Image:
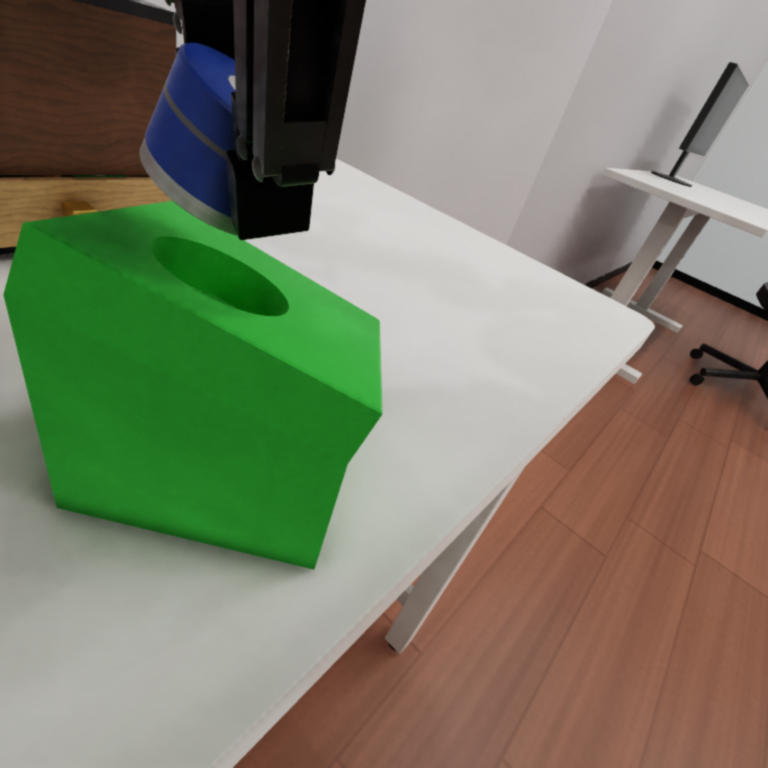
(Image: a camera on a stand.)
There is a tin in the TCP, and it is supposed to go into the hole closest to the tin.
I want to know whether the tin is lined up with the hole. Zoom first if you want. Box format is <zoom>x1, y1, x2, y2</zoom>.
<zoom>0, 50, 420, 470</zoom>
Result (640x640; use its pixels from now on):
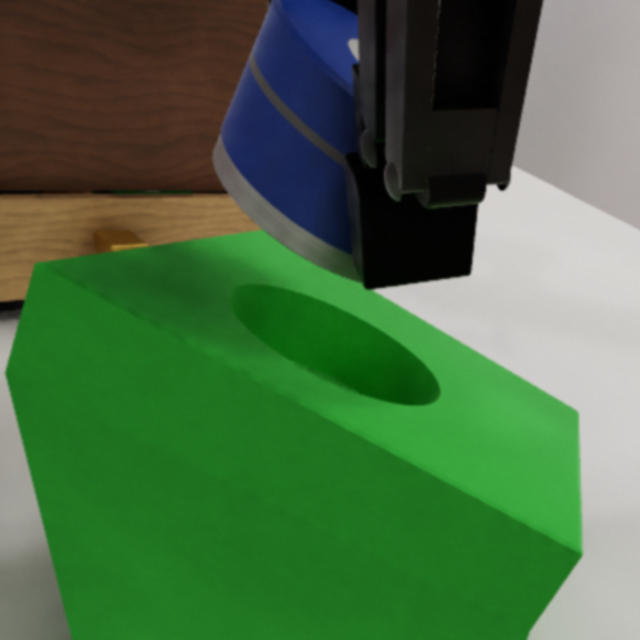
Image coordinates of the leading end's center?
x=324, y=212
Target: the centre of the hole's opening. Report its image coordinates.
x=342, y=343
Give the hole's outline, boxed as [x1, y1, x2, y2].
[229, 284, 439, 405]
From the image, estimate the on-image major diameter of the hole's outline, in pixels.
234 px
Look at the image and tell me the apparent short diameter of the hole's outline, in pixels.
70 px
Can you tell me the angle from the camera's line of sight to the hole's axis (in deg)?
71°
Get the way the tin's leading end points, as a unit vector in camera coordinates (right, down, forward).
[-0.62, 0.59, 0.51]
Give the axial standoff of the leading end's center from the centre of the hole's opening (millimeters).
22 mm
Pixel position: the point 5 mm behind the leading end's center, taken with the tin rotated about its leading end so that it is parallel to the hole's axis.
x=335, y=186
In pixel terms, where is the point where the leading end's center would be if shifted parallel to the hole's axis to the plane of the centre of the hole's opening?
x=278, y=320
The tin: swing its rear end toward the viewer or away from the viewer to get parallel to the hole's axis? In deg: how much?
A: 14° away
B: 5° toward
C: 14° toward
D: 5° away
A
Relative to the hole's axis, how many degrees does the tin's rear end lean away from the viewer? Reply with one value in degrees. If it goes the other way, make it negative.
-14
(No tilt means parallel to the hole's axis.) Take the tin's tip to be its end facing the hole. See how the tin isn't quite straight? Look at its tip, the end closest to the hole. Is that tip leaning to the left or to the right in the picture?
Left
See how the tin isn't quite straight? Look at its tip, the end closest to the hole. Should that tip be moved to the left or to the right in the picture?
Right
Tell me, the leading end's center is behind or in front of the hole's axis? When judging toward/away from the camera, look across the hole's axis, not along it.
In front
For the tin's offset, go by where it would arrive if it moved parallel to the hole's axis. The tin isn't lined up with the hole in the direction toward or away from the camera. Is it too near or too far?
Too near
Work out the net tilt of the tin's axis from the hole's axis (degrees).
15°
